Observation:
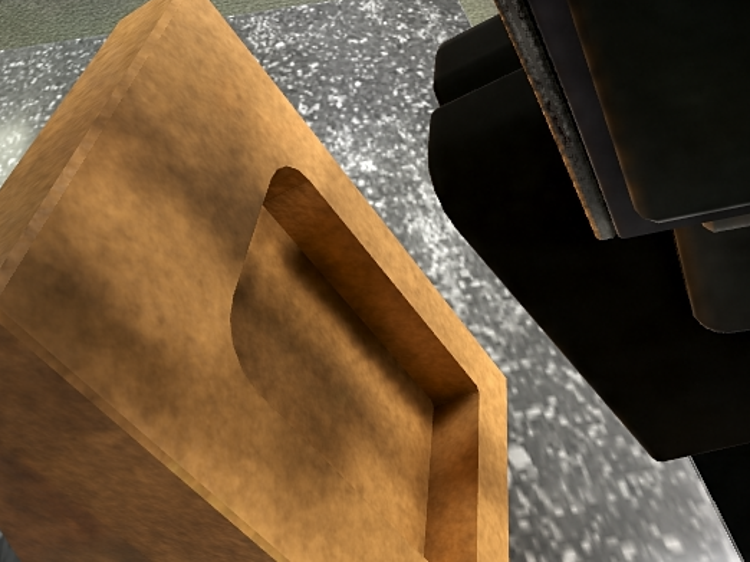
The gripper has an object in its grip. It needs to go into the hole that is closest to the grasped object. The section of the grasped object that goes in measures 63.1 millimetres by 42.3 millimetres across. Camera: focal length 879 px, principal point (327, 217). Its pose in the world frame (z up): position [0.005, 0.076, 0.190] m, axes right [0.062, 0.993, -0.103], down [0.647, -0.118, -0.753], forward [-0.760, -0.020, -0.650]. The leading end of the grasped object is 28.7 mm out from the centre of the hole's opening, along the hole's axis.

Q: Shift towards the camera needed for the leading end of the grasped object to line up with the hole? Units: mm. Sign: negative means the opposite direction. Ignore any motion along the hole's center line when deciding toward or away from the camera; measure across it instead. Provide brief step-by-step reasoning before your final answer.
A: Leading end at (541, 244), hole at (377, 374)
Gap along the axis ≈ 28.7 mm
Pushed straight in, it lands at (385, 304)
Its miss has a component of 31.2 px away from the camera
Scale that way ≈ 2.76 px/mm
Offset = 31.2 / 2.76 = 11.3 mm
Final answer: 11.3
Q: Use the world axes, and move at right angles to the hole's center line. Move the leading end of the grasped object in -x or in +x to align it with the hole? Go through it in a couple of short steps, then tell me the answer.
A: Move down in the image ≈ 10.1 mm, along [0.74, 0.23, -0.64]
Move away from the camera ≈ -11.3 mm, along [-0.66, 0.46, -0.59]
x: 10.1 × 0.74 + -11.3 × -0.66 = 14.9 mm
Final answer: +x
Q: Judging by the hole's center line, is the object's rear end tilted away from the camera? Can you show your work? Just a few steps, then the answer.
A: If it were straight, the object would be seen about 75° from end-on
It's seen about 73° from end-on
Its rear end leans 75 - 73 = 2° towards the camera, so its leading end points away from the camera
Final answer: No
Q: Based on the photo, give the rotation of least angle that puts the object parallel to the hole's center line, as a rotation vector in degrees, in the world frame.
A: [-4, 1, 0]
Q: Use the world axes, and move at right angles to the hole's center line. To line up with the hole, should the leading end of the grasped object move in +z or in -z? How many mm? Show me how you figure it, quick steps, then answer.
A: Move down in the image ≈ 10.1 mm, along [0.74, 0.23, -0.64]
Move away from the camera ≈ -11.3 mm, along [-0.66, 0.46, -0.59]
z: 10.1 × -0.64 + -11.3 × -0.59 = 0.2 mm
Final answer: +z, 0.2 mm
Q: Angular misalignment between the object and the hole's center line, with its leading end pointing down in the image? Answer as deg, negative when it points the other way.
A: 3
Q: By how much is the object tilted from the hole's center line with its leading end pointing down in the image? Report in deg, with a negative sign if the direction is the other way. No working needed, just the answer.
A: 3
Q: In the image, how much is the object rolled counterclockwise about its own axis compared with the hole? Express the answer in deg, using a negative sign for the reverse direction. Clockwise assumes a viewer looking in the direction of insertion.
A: 1
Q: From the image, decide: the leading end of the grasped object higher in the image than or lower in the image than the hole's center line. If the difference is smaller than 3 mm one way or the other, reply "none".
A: Higher
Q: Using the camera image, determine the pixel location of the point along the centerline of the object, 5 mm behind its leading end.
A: (570, 231)
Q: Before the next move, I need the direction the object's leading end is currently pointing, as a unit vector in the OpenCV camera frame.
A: [-0.77, 0.41, 0.48]
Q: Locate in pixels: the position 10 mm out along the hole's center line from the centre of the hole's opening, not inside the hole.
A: (432, 355)
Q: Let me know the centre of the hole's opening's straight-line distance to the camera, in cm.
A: 14.0 cm
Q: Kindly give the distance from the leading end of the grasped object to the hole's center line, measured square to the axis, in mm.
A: 15.1 mm
